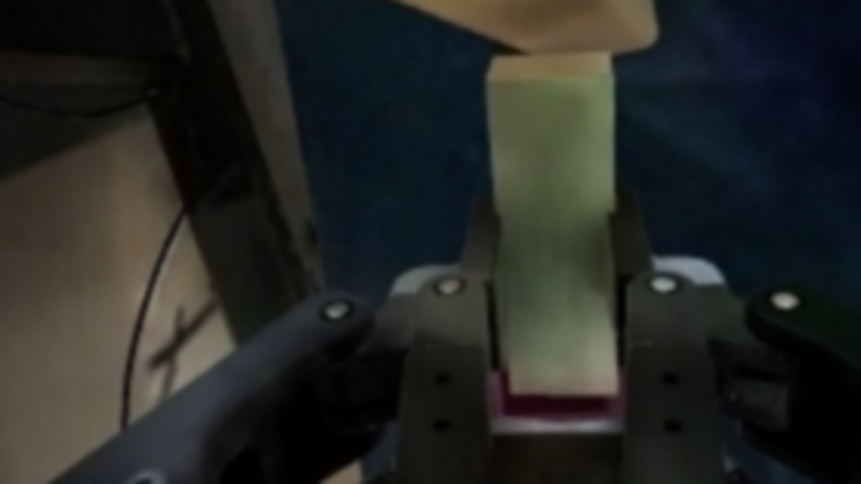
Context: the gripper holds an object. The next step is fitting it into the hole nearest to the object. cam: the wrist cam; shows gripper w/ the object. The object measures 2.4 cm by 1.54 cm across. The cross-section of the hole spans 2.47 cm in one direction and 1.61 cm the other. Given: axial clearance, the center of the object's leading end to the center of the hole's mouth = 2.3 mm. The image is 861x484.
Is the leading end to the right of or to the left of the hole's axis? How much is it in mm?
Right, 2.8 mm
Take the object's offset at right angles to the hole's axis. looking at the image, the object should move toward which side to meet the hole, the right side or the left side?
the left side
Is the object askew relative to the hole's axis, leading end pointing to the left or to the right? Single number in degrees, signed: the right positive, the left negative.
0
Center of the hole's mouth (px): [553, 390]
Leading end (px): [564, 374]
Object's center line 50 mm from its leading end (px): [555, 181]
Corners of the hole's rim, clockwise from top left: [500, 370], [602, 365], [611, 411], [500, 416]
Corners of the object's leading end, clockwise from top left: [515, 353], [615, 353], [617, 396], [510, 395]
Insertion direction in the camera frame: [0.08, 0.91, 0.42]
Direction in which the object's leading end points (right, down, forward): [0.08, 0.91, 0.41]
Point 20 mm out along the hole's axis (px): [549, 318]
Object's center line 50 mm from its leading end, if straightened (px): [555, 182]
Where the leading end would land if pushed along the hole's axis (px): [564, 382]
